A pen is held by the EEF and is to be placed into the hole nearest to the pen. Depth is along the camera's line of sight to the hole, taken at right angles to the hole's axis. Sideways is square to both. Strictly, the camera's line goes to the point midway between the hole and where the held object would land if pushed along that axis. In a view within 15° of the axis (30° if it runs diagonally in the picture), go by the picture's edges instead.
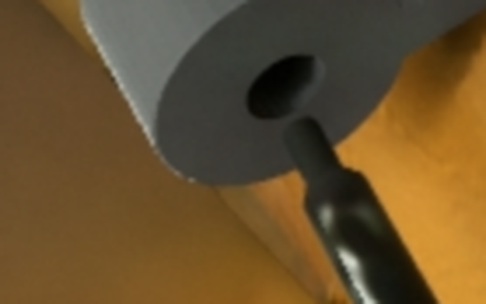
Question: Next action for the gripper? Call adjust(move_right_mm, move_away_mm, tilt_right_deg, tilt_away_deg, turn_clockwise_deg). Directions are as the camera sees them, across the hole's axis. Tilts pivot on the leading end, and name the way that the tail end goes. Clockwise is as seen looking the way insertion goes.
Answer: adjust(1.7, 0.0, 3, 5, 0)
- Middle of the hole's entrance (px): (285, 87)
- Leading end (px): (300, 132)
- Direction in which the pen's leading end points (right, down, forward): [-0.37, -0.74, 0.56]
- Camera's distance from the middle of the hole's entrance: 18.9 cm
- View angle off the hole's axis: 53 deg

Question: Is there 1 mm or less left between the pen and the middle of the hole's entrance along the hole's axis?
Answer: No
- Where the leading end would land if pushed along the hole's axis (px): (275, 94)
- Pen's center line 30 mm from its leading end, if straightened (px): (401, 287)
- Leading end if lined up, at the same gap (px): (310, 125)
